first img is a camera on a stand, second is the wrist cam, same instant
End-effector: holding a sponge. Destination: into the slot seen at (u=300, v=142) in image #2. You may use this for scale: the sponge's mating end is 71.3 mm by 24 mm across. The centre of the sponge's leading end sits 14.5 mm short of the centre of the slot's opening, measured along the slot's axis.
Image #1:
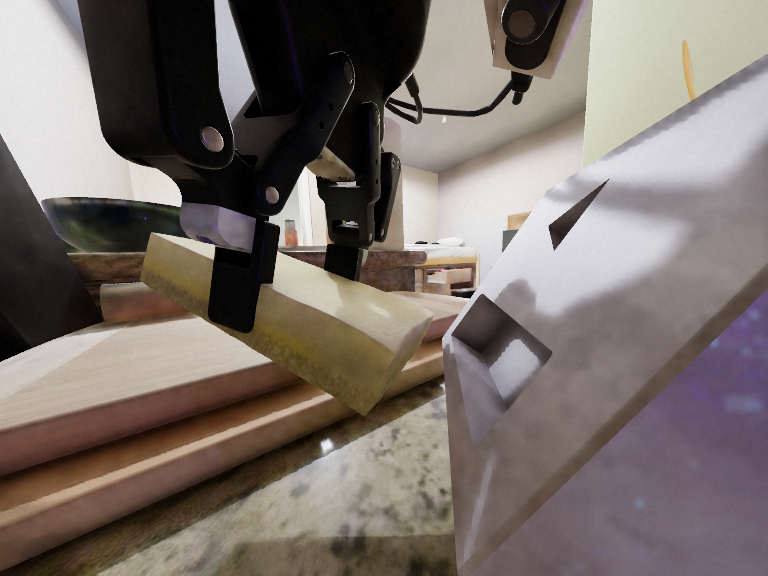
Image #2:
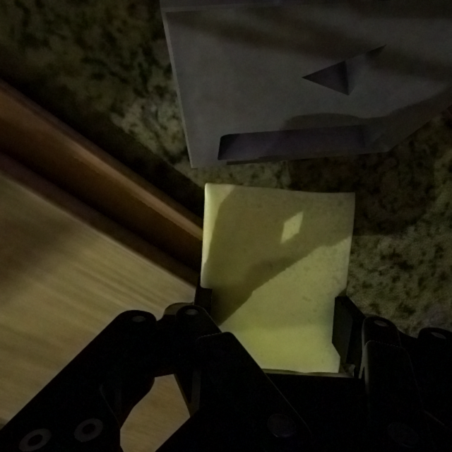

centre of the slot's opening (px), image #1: [478, 338]
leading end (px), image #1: [414, 349]
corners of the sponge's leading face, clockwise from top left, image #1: [397, 346], [435, 312], [421, 350], [369, 424]
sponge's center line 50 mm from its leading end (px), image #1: [315, 303]
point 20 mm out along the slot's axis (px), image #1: [428, 306]
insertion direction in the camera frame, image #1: [0.84, 0.54, -0.13]
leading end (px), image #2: [277, 188]
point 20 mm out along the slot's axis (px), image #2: [307, 185]
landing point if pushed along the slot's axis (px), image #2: [273, 160]
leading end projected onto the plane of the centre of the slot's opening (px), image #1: [445, 370]
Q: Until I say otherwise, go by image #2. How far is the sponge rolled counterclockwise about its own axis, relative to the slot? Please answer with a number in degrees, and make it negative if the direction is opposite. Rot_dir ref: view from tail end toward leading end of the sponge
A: 2
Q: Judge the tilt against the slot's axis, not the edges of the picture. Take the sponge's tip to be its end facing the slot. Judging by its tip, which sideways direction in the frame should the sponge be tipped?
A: Left
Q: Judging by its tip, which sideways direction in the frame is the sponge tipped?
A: Right
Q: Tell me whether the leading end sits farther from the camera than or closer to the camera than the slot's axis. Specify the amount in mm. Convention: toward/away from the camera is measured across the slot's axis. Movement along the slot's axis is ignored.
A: farther, 16 mm
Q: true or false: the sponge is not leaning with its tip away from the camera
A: true
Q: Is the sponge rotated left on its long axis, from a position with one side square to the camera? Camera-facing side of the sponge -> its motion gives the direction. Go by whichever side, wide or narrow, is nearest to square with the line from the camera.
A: no
